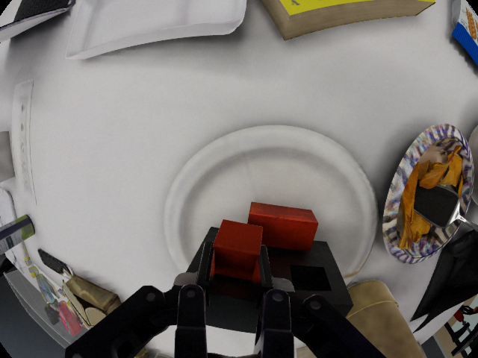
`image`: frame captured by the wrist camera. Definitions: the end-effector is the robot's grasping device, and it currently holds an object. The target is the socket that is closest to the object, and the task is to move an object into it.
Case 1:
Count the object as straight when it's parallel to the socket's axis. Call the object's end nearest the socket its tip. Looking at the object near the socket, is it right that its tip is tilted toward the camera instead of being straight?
No
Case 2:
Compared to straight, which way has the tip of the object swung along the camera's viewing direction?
Away from the camera
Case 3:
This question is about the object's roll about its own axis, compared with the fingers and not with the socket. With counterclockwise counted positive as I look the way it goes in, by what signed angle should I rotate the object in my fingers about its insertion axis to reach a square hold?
9°
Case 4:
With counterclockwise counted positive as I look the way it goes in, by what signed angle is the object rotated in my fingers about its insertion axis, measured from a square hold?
-9°
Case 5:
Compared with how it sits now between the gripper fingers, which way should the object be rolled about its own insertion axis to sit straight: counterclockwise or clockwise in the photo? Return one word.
counterclockwise
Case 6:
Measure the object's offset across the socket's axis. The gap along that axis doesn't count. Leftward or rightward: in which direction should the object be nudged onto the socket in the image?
Leftward
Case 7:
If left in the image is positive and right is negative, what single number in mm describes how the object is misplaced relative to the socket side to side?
-1.8 mm
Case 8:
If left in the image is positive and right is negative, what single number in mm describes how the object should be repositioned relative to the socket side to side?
+1.8 mm
